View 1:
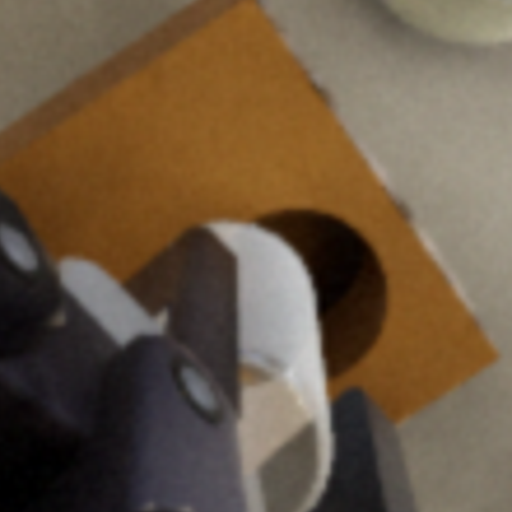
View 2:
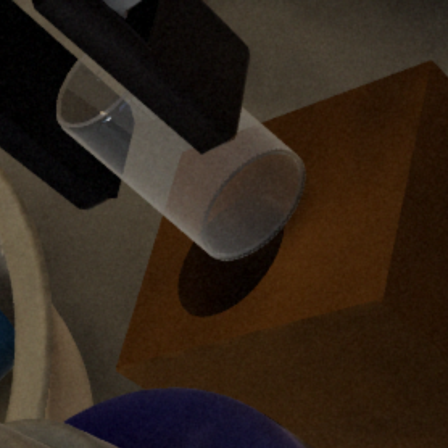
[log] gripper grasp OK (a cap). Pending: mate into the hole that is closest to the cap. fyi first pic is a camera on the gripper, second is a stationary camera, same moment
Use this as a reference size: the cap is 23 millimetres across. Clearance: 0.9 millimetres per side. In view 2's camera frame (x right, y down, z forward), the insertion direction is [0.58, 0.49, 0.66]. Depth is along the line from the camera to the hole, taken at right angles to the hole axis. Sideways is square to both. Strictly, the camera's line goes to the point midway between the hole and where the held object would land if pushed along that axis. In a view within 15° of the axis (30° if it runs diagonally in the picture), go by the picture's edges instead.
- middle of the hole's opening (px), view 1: (296, 298)
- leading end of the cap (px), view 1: (228, 305)
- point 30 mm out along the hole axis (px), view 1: (321, 413)
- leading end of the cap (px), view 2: (252, 204)
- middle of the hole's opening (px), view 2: (230, 254)
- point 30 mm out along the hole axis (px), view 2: (102, 158)
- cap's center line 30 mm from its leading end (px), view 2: (132, 100)
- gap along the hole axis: 2 mm
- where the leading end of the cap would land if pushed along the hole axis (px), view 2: (261, 211)
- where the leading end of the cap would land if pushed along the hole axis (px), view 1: (227, 298)
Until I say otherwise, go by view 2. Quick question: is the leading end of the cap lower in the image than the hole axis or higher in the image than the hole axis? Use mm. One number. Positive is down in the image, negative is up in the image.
-9
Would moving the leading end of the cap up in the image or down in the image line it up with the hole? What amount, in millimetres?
down, 9 mm
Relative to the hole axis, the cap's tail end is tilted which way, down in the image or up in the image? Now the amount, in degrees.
up, 2°
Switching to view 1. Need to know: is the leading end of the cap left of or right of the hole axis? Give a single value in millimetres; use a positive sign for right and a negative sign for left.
-9
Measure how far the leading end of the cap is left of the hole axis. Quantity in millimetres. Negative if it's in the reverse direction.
9
